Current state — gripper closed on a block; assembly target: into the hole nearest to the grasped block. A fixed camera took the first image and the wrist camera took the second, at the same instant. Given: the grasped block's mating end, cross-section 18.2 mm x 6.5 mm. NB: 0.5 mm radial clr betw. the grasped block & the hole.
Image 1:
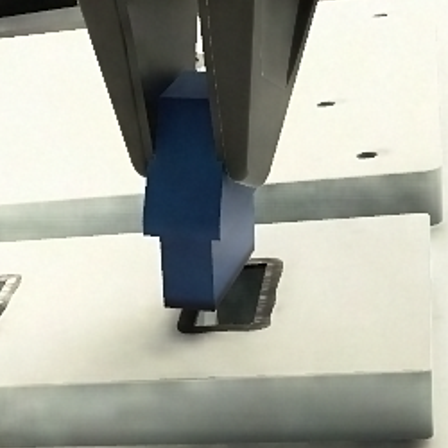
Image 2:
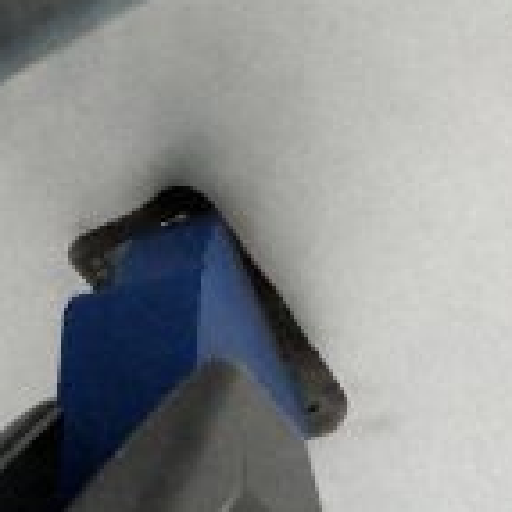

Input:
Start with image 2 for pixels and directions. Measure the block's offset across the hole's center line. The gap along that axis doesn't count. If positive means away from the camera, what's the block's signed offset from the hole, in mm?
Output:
-2.5 mm

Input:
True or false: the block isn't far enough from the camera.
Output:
True

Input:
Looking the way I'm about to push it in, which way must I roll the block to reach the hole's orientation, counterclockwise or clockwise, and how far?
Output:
Counterclockwise, 10°.

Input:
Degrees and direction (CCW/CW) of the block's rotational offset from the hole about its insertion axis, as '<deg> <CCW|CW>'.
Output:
10 CW

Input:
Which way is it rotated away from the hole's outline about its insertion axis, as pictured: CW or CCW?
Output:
CW

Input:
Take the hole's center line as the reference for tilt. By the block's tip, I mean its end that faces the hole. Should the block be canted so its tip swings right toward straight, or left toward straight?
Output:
Left

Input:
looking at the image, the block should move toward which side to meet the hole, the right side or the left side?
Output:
the left side
